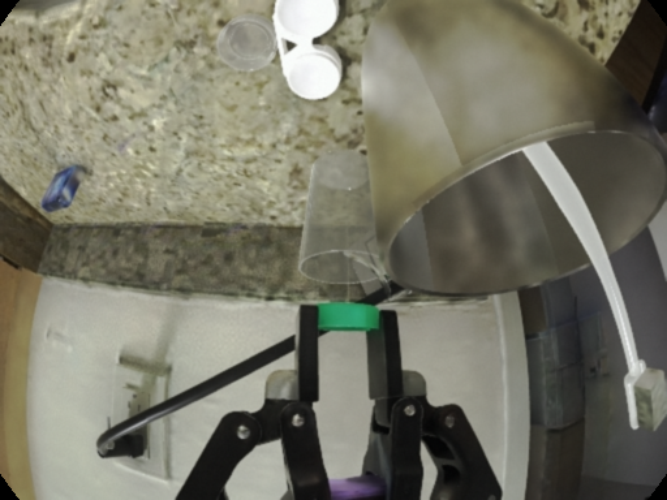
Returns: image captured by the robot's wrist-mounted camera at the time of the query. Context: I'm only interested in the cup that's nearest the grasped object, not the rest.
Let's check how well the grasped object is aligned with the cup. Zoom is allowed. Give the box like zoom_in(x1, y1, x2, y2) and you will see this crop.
zoom_in(210, 90, 480, 360)
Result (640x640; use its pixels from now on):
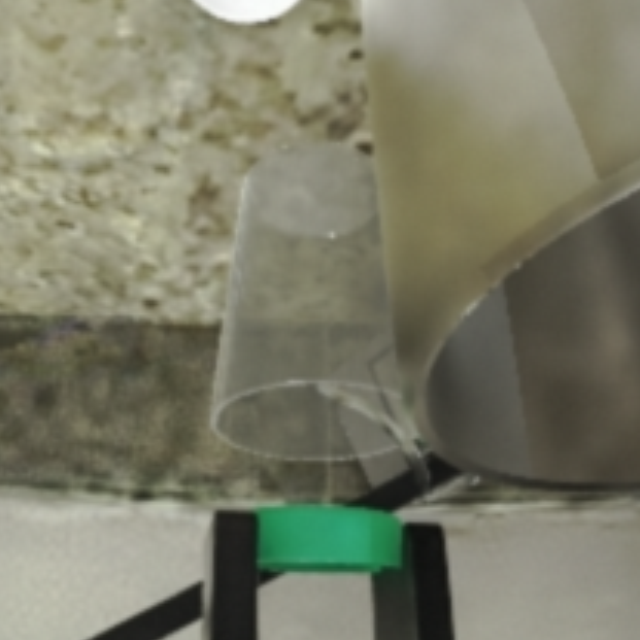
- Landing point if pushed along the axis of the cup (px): (319, 371)
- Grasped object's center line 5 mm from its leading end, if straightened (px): (320, 544)
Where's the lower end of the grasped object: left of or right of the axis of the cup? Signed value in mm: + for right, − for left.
0.3
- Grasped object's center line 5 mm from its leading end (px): (319, 544)
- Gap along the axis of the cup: 30.0 mm
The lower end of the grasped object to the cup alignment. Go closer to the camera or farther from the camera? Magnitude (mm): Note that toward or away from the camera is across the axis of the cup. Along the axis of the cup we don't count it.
31.0 mm farther
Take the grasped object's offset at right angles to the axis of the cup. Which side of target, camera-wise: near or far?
Near.
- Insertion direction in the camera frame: [0.01, -0.90, 0.43]
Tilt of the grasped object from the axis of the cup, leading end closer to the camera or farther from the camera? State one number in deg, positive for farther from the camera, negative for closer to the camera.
-4.8
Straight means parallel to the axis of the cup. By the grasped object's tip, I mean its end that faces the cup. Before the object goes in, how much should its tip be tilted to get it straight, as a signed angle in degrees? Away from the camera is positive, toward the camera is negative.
+4.8°
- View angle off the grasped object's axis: 81.5°
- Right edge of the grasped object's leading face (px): (401, 519)
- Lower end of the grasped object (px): (320, 517)
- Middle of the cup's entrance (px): (318, 427)
